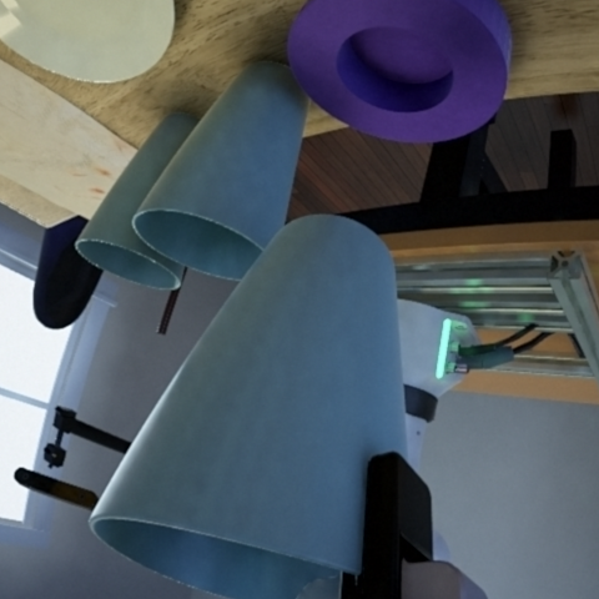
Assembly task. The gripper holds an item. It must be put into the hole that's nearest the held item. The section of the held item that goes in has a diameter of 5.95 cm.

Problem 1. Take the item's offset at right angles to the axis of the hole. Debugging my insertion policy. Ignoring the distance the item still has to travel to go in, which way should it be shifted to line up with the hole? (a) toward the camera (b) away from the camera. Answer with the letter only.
a
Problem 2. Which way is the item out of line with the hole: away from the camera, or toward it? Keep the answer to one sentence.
It is out of line away from the camera.
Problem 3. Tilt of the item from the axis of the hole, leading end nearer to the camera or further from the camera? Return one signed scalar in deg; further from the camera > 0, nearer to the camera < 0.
27
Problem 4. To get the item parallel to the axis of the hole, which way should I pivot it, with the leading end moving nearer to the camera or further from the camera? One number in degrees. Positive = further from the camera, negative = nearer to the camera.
-27
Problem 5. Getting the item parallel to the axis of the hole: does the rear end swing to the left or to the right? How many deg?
0 degrees
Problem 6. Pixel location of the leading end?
[331, 265]
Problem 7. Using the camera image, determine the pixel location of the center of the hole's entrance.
[393, 72]
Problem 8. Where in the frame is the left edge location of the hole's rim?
[336, 56]
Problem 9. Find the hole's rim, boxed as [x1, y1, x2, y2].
[336, 26, 453, 112]
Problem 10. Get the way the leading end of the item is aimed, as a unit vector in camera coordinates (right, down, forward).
[0.11, -0.75, 0.65]
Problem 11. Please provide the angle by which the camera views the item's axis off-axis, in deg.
41 degrees
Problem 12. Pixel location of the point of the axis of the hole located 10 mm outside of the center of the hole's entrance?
[389, 85]
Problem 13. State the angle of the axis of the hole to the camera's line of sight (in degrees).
43 degrees
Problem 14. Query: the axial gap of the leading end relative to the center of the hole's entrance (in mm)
112 mm
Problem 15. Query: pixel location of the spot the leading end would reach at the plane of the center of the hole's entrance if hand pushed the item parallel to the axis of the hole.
[390, 80]
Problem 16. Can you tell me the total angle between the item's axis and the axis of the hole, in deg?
27 degrees
